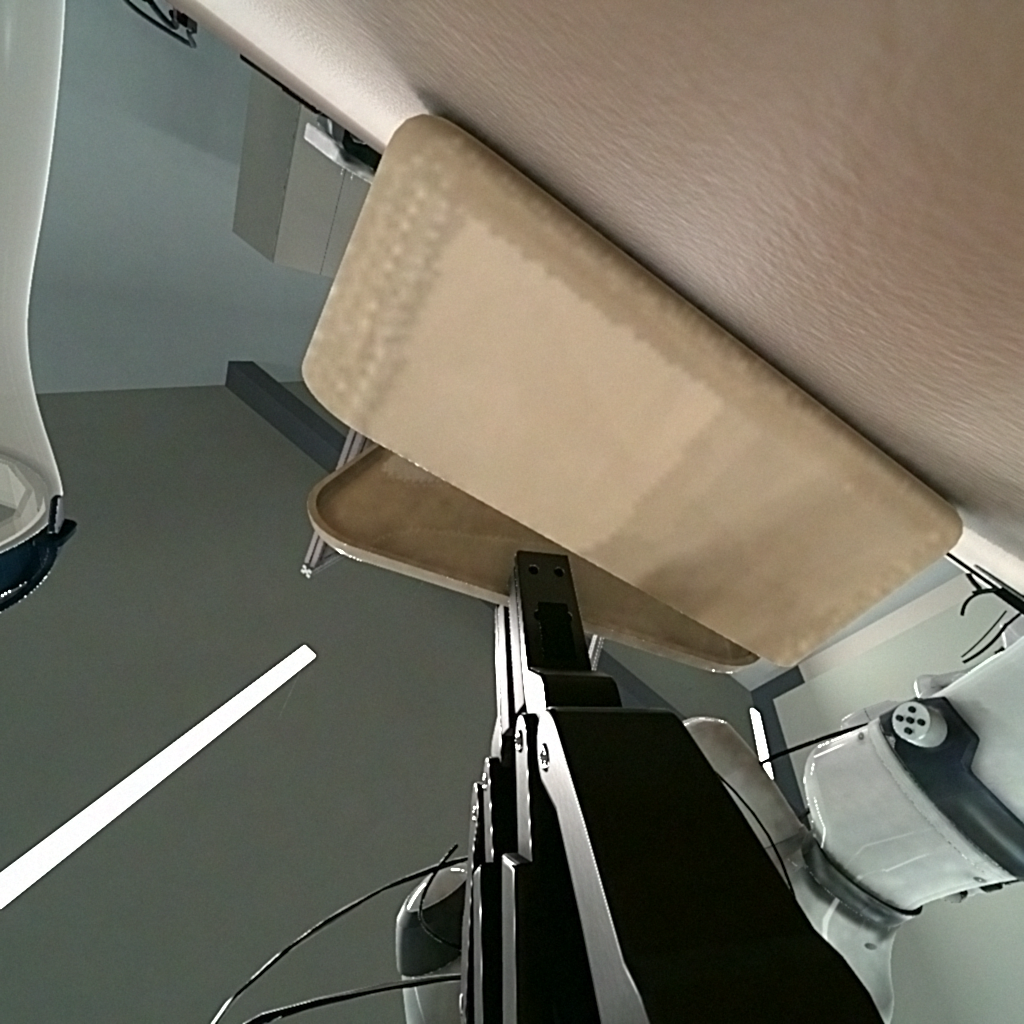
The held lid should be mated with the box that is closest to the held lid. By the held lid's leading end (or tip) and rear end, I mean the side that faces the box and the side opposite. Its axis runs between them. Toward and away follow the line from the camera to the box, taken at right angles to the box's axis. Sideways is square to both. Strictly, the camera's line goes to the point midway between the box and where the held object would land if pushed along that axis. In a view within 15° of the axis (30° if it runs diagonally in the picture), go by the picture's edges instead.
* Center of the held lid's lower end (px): [545, 520]
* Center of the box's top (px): [579, 473]
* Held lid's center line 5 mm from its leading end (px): [542, 528]
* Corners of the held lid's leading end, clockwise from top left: [265, 519], [402, 423], [697, 520], [797, 688]
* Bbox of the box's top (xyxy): [306, 331, 795, 666]
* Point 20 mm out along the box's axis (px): [552, 508]
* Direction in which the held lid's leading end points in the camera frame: [0.28, -0.82, -0.50]
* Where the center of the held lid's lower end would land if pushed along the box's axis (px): [589, 464]
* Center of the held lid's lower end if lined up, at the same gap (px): [533, 532]
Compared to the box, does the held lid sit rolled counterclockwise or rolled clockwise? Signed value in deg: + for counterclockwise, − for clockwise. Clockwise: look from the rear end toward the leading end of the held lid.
3
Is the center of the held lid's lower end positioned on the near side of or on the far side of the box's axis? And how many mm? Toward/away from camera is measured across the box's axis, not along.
18 mm to the far side
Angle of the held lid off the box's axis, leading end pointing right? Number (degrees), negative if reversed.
-15
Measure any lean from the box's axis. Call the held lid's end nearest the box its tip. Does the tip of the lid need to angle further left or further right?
Further right
